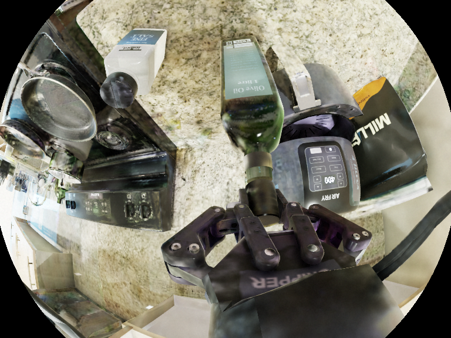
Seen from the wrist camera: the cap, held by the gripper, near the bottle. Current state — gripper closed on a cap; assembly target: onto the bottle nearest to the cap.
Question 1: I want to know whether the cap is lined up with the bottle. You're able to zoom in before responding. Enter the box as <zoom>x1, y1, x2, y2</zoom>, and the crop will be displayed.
<zoom>190, 160, 290, 260</zoom>
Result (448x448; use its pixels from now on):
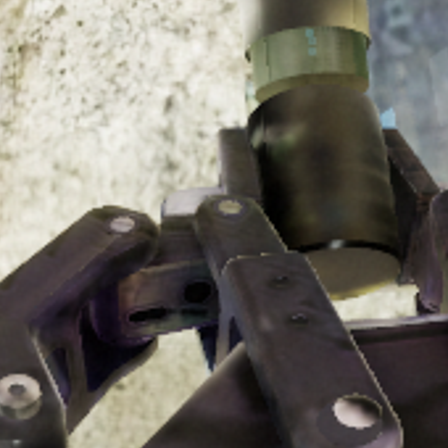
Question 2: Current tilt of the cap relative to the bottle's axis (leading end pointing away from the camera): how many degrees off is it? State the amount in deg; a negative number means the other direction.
20
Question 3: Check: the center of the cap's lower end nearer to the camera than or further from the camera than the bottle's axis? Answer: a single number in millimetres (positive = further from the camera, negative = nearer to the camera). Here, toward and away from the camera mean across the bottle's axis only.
-2.3
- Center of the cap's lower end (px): (312, 125)
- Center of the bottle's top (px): (312, 91)
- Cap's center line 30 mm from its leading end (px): (326, 245)
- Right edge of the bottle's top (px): (370, 85)
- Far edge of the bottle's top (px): (313, 107)
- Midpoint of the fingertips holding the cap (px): (306, 164)
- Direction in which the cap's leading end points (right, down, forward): [0.03, -0.75, 0.67]
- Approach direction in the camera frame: [-0.02, -0.93, 0.37]
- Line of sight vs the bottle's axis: 73°
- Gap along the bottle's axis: 8.8 mm
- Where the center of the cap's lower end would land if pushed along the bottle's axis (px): (309, 89)
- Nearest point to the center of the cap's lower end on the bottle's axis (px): (315, 128)
